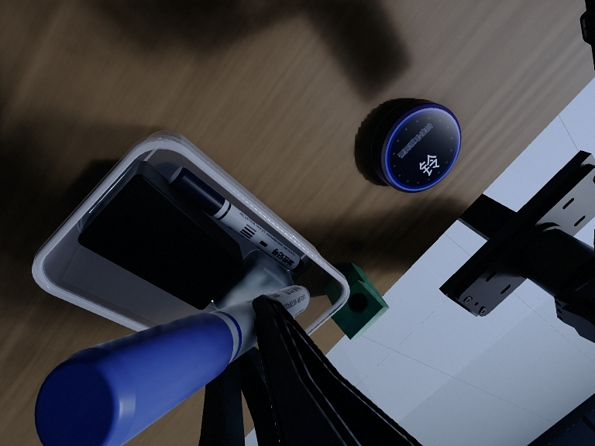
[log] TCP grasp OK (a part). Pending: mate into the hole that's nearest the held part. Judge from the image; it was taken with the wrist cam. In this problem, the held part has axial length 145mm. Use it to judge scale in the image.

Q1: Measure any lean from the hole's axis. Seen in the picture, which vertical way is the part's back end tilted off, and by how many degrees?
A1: Down, 9°
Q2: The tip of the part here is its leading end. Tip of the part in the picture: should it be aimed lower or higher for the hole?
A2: lower
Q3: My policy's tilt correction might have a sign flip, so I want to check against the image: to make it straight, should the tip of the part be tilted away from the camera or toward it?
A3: The tip should be tilted toward the camera.
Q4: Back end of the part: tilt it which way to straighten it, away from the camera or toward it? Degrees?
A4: Away from the camera, 11°
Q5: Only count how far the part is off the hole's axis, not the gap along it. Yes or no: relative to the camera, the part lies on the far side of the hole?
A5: Yes
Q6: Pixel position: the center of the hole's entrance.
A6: (357, 302)
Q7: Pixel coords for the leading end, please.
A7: (298, 298)
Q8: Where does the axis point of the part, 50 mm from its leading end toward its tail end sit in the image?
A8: (269, 313)
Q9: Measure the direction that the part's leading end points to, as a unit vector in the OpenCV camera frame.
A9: [0.25, 0.08, 0.96]
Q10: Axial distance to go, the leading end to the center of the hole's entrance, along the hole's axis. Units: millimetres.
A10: Can't tell exactly at this size: about 108 to 140 mm. A closer look would help.
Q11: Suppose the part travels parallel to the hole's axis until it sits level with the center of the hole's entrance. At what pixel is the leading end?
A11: (354, 304)
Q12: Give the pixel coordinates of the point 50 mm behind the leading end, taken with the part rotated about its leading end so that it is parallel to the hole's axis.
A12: (251, 293)
